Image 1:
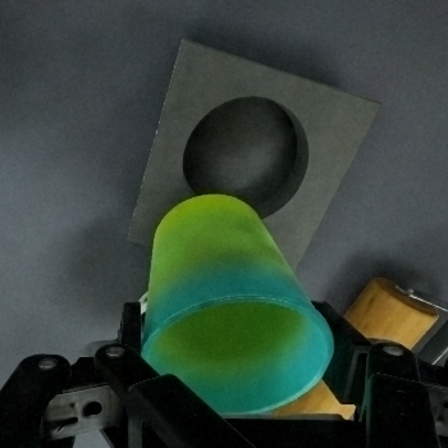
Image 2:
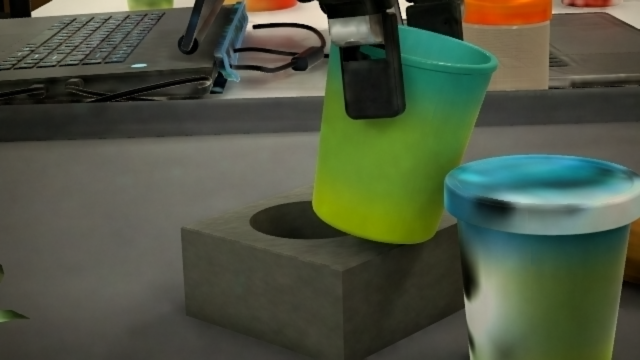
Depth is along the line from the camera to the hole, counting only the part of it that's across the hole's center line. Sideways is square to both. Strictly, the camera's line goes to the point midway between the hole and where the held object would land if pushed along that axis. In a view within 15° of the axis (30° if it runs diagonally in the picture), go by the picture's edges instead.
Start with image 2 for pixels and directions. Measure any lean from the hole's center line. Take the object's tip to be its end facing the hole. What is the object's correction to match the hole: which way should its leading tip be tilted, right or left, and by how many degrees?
Right, 13 degrees
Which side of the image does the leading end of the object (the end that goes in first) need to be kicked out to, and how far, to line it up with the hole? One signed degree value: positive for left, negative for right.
-13°
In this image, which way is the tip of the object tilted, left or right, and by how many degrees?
Left, 13 degrees
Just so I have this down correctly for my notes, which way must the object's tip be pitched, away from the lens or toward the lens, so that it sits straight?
Toward
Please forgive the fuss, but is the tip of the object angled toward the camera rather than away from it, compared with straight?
No
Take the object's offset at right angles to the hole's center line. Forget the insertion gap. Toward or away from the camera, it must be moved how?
Away from the camera
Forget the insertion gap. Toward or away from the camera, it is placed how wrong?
Too much toward the camera
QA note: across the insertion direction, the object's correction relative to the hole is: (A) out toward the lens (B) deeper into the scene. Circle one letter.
B
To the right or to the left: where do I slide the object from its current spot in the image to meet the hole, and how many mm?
To the left, 24.7 mm
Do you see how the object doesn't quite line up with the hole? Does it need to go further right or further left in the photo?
It needs to go further left.
